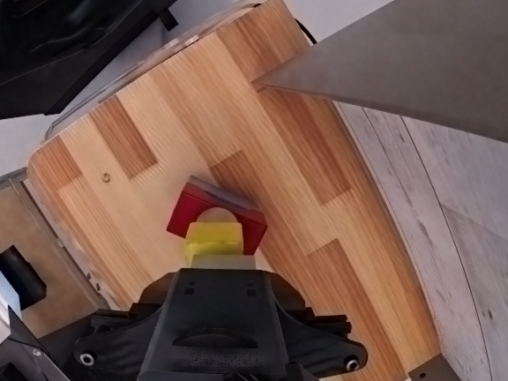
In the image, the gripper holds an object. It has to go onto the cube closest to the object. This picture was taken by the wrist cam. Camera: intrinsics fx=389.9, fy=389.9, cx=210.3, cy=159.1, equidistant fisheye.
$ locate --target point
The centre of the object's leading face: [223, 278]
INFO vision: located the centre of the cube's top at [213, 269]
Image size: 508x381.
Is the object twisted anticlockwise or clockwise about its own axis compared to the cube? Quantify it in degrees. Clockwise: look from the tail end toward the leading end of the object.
0°

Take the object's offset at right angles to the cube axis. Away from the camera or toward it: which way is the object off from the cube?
away

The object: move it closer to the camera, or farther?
Closer

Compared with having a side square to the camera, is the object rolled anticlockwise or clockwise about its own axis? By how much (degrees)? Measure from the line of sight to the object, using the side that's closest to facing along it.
0°

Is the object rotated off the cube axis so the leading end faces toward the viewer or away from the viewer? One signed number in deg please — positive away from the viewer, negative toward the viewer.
-11

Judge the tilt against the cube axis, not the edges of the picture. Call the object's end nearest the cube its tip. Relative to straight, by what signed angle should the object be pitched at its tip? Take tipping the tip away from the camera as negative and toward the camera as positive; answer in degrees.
-11°

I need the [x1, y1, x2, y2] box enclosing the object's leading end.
[192, 253, 255, 301]

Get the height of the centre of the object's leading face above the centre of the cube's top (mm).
3.4

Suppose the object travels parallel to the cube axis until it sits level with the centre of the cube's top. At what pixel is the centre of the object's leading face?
[223, 275]

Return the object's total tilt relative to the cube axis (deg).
11
